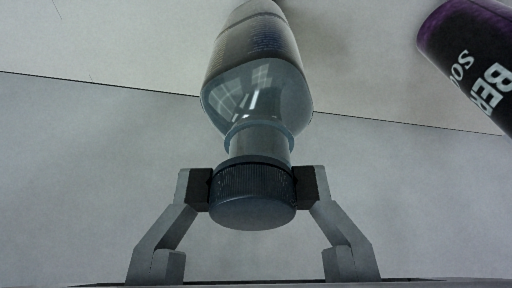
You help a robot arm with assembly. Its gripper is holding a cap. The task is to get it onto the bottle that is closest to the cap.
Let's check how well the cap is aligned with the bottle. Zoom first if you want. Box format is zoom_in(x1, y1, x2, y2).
zoom_in(180, 100, 310, 230)
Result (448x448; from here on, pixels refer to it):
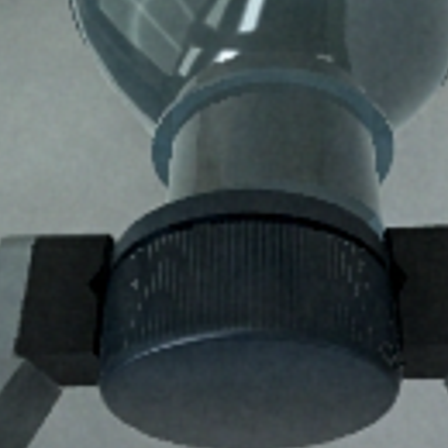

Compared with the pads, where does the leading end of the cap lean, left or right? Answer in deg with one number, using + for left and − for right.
0

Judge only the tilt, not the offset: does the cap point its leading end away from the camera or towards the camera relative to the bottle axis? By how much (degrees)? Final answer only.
away, 1°

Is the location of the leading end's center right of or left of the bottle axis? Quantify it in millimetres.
left, 3 mm

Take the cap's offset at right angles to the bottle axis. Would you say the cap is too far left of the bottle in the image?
Yes

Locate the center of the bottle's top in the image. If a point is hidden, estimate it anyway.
[274, 247]

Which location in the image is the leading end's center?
[250, 272]

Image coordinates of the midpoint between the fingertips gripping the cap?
[249, 236]

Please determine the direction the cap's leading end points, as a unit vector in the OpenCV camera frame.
[-0.01, -0.76, 0.65]

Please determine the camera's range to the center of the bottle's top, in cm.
10.6 cm

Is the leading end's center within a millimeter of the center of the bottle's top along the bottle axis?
no

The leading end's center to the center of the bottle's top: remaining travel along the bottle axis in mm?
4 mm

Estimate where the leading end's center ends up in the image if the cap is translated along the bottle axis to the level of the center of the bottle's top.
[250, 246]

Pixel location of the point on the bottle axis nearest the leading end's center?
[274, 273]

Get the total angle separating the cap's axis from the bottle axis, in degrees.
1°
